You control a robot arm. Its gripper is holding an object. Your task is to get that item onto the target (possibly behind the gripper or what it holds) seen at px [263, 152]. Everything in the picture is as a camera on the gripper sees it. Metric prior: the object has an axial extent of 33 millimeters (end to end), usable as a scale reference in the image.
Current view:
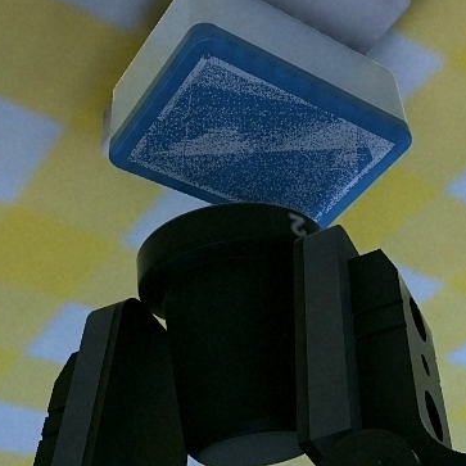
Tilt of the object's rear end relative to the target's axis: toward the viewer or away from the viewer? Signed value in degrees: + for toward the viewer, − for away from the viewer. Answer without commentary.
-9.7

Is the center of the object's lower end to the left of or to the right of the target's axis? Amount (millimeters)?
left, 6.2 mm

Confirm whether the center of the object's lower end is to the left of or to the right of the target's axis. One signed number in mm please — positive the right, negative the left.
-6.2

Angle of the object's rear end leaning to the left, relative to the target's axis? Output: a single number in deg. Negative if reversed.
-2.8

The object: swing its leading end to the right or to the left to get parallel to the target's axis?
right

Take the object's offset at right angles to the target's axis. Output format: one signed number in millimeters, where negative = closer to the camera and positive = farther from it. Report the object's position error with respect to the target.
8.7

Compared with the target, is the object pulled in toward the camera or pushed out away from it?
Pushed out

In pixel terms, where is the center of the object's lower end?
(233, 251)

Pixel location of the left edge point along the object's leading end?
(136, 263)

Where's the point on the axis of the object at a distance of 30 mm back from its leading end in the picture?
(255, 429)

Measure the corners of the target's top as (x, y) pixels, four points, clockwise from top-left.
(197, 28), (421, 139), (312, 244), (100, 164)

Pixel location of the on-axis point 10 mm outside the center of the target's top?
(267, 196)

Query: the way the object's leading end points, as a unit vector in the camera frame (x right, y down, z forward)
[-0.15, -0.85, 0.50]

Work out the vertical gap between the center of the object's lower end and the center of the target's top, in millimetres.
13.6 mm

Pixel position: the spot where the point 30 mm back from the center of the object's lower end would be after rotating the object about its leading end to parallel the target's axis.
(243, 416)

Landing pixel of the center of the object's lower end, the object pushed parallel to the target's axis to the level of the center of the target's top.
(229, 190)
